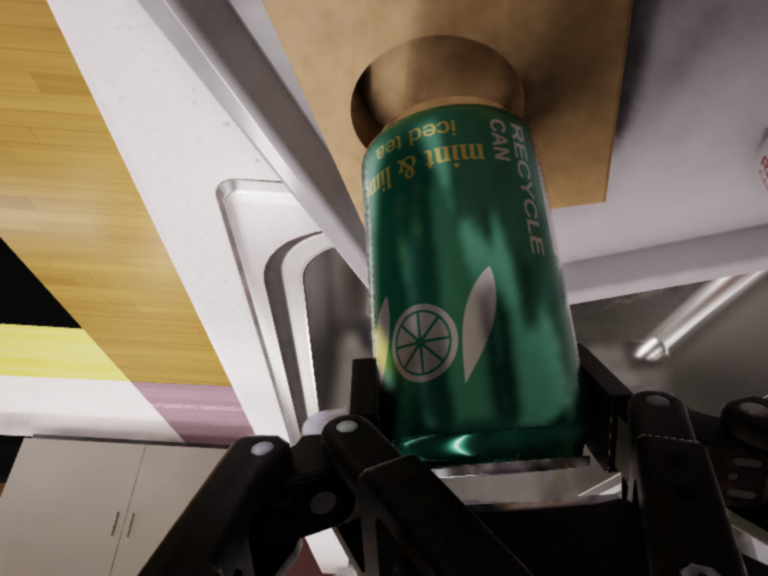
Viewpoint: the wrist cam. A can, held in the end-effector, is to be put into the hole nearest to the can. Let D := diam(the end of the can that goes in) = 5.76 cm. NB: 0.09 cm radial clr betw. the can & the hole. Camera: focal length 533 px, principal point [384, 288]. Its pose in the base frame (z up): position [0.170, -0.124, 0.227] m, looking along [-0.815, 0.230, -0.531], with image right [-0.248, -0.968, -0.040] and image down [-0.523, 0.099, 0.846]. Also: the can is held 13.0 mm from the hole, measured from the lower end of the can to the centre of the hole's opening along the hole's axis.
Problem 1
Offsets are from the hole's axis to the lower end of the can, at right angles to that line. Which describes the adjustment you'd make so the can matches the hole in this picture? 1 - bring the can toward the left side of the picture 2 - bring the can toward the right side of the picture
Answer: 1
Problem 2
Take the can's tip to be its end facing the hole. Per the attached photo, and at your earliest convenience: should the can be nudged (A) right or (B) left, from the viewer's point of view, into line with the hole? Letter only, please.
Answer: B
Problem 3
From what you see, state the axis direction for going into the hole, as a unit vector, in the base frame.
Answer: [0.00, 0.00, -1.00]
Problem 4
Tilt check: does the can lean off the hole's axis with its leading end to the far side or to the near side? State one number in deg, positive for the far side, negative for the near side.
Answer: -14
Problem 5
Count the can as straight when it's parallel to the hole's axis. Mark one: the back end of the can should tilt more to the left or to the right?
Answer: left
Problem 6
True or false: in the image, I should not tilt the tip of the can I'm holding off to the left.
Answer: True
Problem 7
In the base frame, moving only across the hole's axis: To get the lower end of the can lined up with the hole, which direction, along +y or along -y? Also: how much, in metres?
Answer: 0.0030 m +y
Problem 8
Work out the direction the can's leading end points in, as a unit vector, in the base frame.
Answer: [0.25, 0.05, -0.97]
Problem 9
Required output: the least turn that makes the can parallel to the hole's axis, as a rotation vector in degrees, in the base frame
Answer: [-3, 15, 0]
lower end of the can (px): [445, 140]
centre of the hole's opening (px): [436, 115]
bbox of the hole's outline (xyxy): [350, 35, 524, 175]
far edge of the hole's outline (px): [438, 175]
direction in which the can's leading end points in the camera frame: [-0.07, -0.95, 0.32]
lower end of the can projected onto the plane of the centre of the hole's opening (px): [444, 114]
